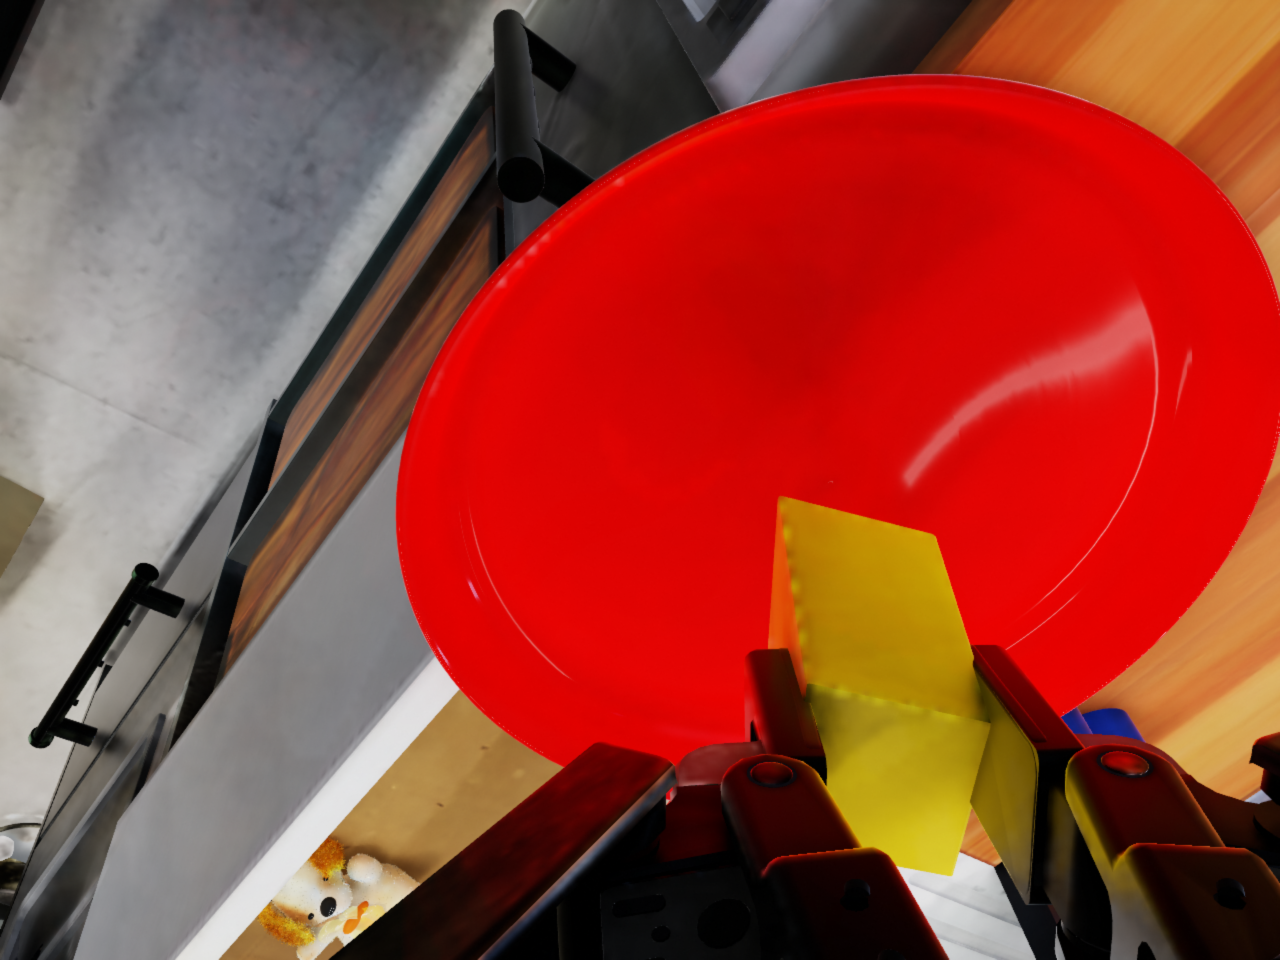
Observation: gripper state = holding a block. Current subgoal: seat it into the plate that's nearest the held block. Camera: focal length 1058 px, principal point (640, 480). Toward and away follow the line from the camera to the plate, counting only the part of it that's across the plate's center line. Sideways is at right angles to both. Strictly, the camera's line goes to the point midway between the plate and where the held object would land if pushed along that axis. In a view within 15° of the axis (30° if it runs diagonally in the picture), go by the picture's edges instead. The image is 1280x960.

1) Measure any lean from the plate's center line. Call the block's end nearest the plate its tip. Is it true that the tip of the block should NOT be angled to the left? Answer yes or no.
no
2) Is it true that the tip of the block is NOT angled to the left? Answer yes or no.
yes
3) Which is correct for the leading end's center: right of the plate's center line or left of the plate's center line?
left
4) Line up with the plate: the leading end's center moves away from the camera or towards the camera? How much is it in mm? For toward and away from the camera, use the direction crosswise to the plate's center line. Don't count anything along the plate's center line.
away, 13.7 mm
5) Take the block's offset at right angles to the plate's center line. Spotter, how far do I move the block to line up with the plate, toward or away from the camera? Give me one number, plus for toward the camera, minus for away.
-13.7 mm
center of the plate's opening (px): (846, 530)
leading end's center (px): (847, 597)
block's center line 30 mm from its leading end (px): (875, 735)
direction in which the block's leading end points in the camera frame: [0.01, -0.62, 0.78]
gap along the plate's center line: 30.9 mm
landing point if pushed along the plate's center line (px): (804, 492)
